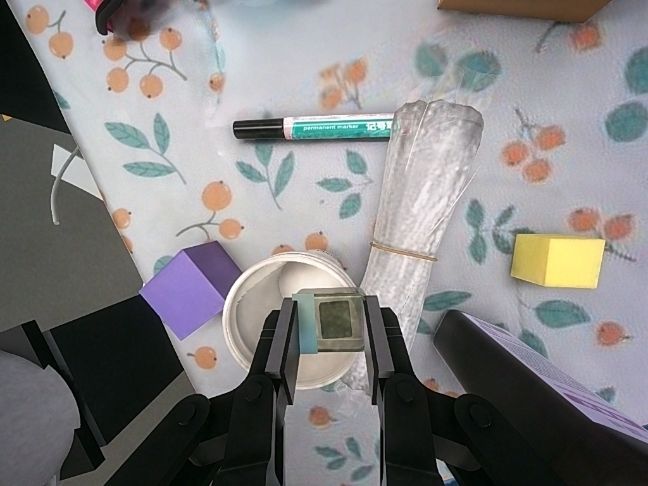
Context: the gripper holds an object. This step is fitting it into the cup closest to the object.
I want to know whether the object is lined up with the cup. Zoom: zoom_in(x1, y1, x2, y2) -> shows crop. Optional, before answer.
zoom_in(130, 116, 500, 486)
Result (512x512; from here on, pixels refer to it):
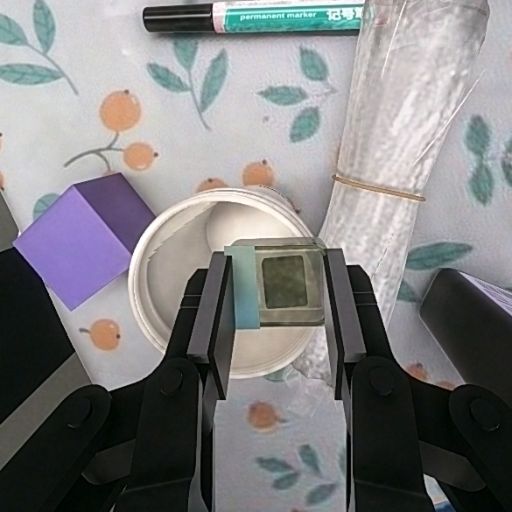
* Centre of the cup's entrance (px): (224, 291)
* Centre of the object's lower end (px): (279, 273)
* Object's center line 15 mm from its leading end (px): (277, 288)
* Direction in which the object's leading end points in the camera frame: [0.07, -0.03, 1.00]
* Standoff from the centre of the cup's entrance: 2.9 mm
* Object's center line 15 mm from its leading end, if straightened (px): (277, 292)
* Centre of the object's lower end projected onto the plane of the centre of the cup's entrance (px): (280, 270)
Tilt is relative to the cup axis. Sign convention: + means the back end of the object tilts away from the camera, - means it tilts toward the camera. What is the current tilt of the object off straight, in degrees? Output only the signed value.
-5
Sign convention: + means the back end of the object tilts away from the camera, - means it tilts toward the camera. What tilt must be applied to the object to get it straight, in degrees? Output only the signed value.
+5
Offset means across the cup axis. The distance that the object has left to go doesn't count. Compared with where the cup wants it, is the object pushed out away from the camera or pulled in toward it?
Pulled in
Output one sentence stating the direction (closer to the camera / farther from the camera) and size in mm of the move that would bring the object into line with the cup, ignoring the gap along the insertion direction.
Move it 14.7 mm farther from the camera.
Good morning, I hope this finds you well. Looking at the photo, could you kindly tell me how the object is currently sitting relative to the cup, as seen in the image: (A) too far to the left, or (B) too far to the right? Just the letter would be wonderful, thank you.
B
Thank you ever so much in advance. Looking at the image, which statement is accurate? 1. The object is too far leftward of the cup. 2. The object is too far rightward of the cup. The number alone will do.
2
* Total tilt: 5°
